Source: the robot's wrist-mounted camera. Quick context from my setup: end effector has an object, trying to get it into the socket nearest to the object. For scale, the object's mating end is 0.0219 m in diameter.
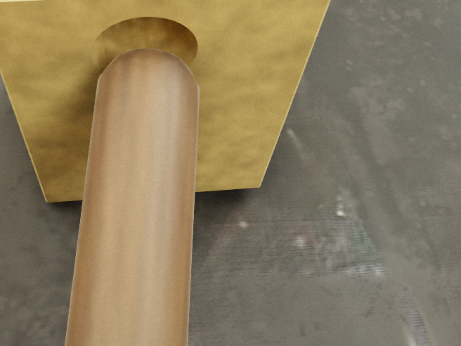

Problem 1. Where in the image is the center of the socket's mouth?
(144, 52)

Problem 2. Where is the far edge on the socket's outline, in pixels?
(147, 82)

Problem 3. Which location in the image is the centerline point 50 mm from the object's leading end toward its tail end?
(130, 296)

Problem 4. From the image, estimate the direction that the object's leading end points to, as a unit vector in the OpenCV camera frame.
[0.05, -0.88, 0.48]

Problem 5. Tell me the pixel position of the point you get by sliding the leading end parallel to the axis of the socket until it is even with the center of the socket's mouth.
(149, 63)

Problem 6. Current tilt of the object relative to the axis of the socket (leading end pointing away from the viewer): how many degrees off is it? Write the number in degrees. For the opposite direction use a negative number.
1

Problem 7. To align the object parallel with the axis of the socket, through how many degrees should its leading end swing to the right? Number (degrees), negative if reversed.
-8

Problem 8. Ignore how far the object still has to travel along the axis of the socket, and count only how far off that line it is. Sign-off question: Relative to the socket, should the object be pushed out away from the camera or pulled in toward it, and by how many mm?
In toward the camera, 4.2 mm

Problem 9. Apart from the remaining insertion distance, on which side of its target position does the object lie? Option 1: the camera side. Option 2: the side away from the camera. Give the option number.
2
